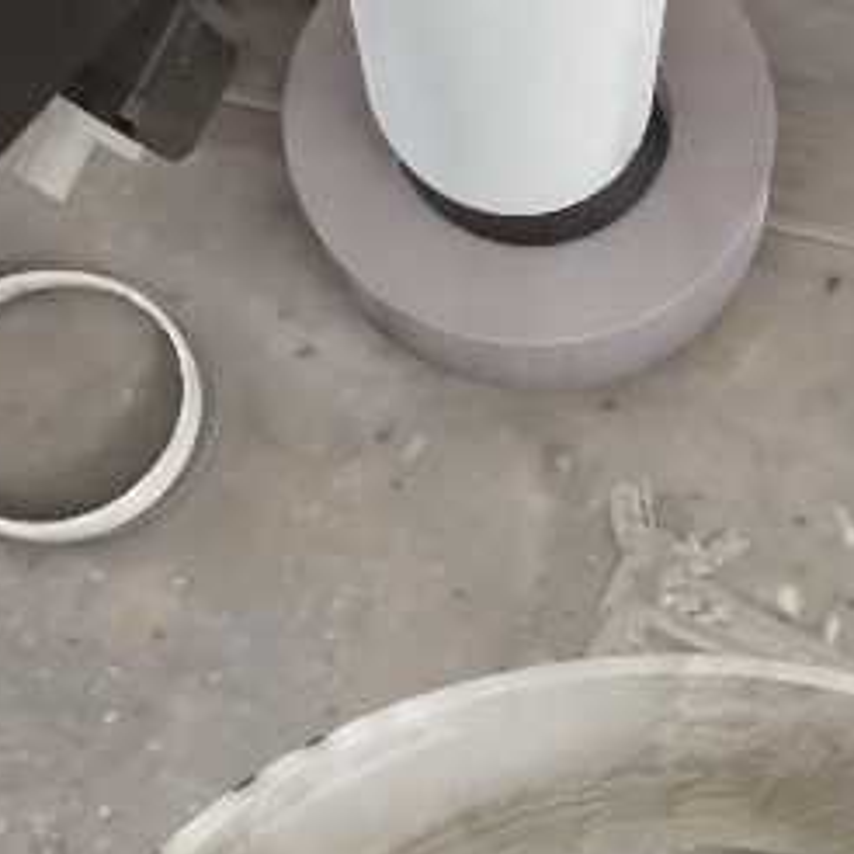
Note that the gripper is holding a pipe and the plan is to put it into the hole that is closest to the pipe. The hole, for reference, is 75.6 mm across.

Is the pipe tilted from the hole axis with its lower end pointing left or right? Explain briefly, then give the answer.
Lower end at (511, 79)
20 mm back along its center line: (510, 35)
If it were straight, that would be at (504, 31)
The difference has a component of 5.0 px right
At about 4.06 px/mm, that's 5.0 / 4.06 = 1.2 mm
Its rear end leans asin(1.2 / 20) = 3° that way, so its lower end points left
Final answer: Left
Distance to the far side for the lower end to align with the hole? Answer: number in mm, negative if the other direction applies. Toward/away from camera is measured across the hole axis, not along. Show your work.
Lower end at (511, 79), hole at (531, 114)
Gap along the axis ≈ 7.9 mm
Pushed straight in, it lands at (513, 97)
Its miss has a component of 18.1 px to the far side
Scale that way ≈ 3.46 px/mm
Offset = 18.1 / 3.46 = 5.2 mm
Final answer: -5.2
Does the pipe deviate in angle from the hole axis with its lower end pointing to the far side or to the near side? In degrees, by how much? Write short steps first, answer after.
Lower end at (511, 79)
20 mm back along its center line: (510, 35)
If it were straight, that would be at (504, 31)
The difference has a component of 4.1 px to the near side
At about 3.67 px/mm, that's 4.1 / 3.67 = 1.1 mm
Its rear end leans asin(1.1 / 20) = 3° that way, so its lower end points to the far side
Final answer: Far side, 3°
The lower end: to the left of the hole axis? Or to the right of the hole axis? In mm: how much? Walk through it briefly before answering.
Lower end at (511, 79), hole at (531, 114)
Gap along the axis ≈ 7.9 mm
Pushed straight in, it lands at (513, 97)
Its miss has a component of 15.3 px left
Scale that way ≈ 3.79 px/mm
Offset = 15.3 / 3.79 = 4.0 mm
Final answer: Left, 4.0 mm
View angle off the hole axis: 32°
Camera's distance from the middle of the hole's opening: 44.8 cm
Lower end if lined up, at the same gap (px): (529, 96)
